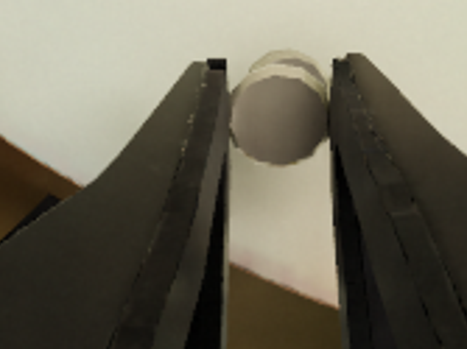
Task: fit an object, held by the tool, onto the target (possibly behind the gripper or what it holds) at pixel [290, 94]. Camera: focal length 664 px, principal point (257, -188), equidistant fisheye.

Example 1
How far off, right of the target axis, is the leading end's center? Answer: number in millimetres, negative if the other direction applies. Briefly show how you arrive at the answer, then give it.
Leading end at (278, 113), target at (290, 94)
Gap along the axis ≈ 21.4 mm
Pushed straight on, it lands at (269, 96)
Its miss has a component of 21.2 px left
Scale that way ≈ 5.41 px/mm
Offset = 21.2 / 5.41 = 3.9 mm
Answer: -3.9

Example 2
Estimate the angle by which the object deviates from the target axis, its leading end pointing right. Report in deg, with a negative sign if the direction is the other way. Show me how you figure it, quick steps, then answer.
Leading end at (278, 113)
10 mm back along its center line: (279, 131)
If it were straight, that would be at (284, 123)
The difference has a component of 4.7 px left
At about 7.22 px/mm, that's 4.7 / 7.22 = 0.7 mm
Its tail end leans asin(0.7 / 10) = 4° that way, so its leading end points right
Answer: 4

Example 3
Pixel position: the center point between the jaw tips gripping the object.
(278, 90)

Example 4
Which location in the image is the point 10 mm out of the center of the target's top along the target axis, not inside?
(296, 101)
